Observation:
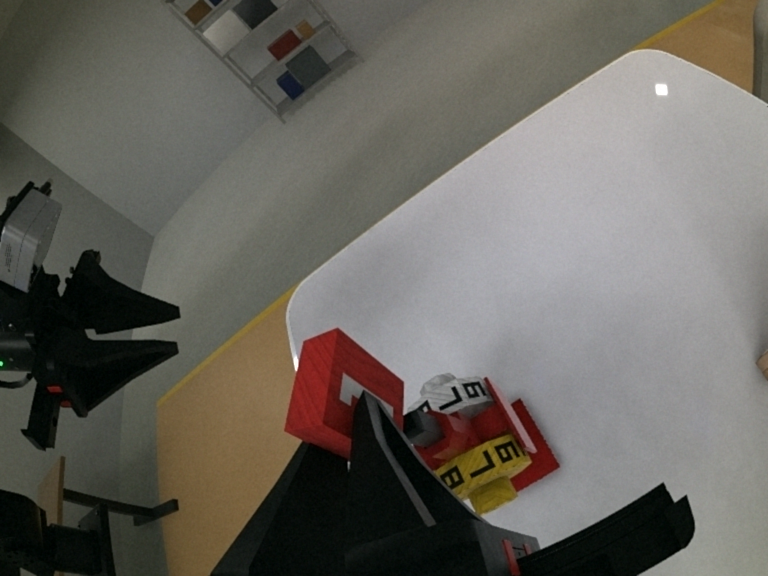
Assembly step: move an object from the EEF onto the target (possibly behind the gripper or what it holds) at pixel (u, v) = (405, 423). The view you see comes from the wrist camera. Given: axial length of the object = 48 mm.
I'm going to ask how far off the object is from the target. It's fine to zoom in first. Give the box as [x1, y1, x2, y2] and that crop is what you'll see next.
[310, 360, 440, 490]
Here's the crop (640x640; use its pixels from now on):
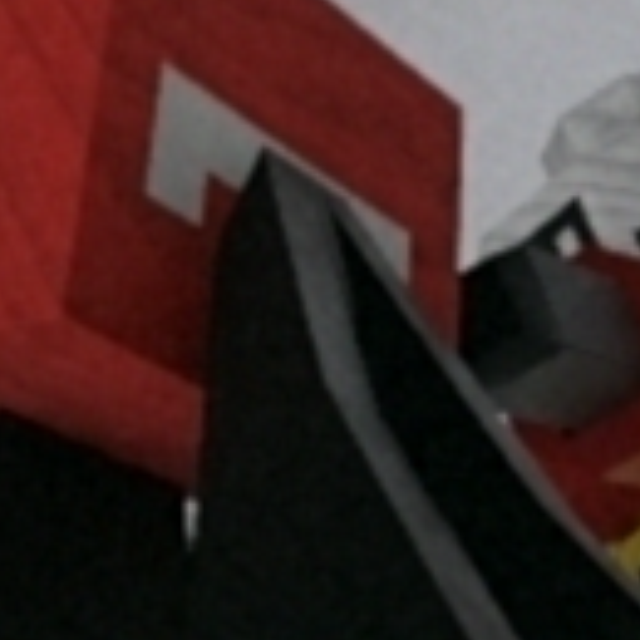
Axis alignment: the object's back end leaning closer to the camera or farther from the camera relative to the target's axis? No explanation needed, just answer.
Farther
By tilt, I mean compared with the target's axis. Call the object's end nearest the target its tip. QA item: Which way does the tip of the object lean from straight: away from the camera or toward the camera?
The tip leans 7° toward the camera.
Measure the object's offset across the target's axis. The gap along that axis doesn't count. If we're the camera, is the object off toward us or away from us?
away from us
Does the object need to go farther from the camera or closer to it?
Closer to the camera, by 6 mm.
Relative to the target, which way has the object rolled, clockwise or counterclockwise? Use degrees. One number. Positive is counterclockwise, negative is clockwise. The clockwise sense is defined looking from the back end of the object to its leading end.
-14
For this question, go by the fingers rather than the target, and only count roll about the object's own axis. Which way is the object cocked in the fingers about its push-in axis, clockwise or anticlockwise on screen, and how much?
clockwise, 15°
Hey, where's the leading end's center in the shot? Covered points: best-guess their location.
(371, 318)
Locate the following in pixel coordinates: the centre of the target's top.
(470, 313)
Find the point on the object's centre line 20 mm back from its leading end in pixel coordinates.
(236, 236)
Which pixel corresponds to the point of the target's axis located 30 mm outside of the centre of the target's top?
(289, 250)
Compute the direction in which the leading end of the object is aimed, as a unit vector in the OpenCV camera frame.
[0.56, 0.60, 0.57]
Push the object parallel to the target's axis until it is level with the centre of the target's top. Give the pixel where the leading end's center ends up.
(407, 330)
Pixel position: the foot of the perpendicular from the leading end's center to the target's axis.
(435, 302)
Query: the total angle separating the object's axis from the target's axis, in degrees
12
